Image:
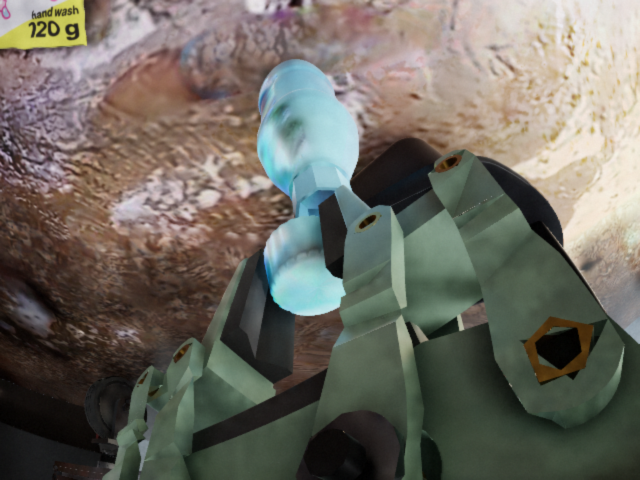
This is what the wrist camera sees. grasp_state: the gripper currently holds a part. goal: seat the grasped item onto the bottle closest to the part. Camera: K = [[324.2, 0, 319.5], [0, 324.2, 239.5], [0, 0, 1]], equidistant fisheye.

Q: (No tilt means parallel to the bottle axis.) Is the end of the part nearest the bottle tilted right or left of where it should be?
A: left
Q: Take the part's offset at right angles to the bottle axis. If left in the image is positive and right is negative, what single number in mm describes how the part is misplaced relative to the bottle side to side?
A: +10 mm
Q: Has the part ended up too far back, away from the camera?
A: Yes
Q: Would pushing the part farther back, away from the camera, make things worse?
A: Yes
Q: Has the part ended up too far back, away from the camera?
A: Yes
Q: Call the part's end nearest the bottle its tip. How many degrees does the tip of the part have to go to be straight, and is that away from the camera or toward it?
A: 6°, toward the camera
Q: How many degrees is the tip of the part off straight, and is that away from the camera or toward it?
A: 6°, away from the camera
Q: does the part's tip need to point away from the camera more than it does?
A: no
